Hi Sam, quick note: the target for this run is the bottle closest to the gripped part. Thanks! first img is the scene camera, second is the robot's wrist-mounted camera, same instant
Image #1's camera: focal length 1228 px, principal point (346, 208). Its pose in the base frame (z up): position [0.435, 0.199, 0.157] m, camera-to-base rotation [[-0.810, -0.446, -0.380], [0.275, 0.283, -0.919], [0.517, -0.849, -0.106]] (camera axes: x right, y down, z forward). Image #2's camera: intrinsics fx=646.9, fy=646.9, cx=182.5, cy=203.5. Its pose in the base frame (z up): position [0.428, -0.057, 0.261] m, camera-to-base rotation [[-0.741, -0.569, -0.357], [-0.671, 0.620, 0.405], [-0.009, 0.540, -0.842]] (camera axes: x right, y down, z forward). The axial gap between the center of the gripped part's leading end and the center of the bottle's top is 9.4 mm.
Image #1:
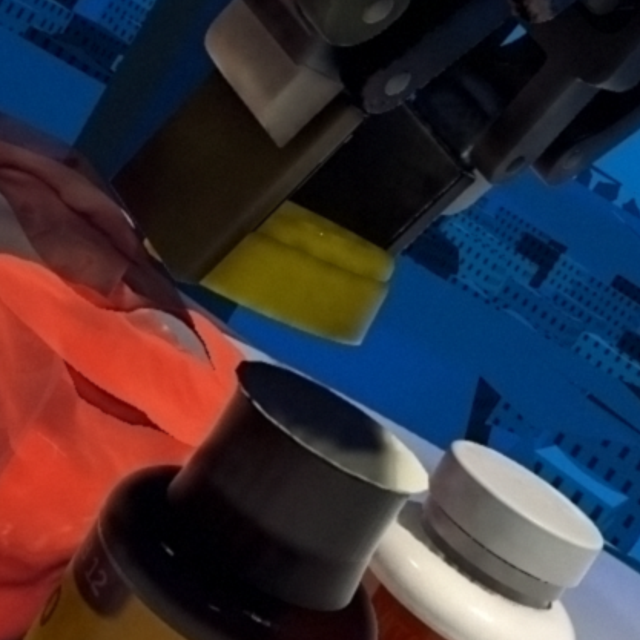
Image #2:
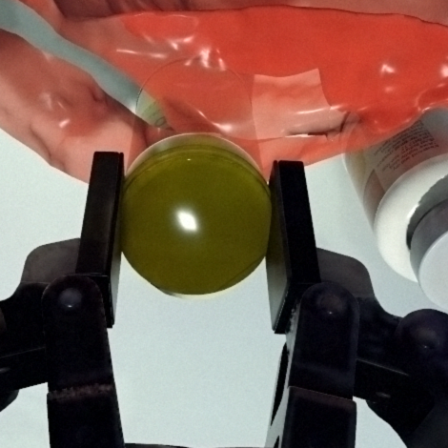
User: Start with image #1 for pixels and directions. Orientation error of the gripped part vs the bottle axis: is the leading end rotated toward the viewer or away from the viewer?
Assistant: Toward

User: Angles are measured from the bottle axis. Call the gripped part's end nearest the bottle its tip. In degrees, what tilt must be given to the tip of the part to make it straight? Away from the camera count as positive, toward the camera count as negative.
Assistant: +4°

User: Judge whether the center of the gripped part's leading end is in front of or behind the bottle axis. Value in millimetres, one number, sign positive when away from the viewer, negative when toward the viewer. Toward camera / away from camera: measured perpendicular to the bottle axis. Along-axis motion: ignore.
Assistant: 9

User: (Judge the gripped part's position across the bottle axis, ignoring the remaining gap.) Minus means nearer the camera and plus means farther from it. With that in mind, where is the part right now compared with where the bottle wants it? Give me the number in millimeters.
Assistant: +9 mm
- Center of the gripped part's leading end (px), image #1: (252, 292)
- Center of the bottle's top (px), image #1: (333, 423)
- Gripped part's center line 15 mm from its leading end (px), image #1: (290, 210)
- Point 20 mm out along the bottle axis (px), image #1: (398, 318)
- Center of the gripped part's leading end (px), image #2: (193, 203)
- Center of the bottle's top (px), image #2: (195, 254)
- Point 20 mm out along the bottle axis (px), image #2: (196, 298)
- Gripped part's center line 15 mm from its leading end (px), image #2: (195, 229)
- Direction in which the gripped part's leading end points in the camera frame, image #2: [-0.01, -0.42, 0.91]
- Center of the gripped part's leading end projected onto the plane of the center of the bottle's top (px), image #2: (193, 185)
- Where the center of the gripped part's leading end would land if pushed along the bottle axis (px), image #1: (224, 339)
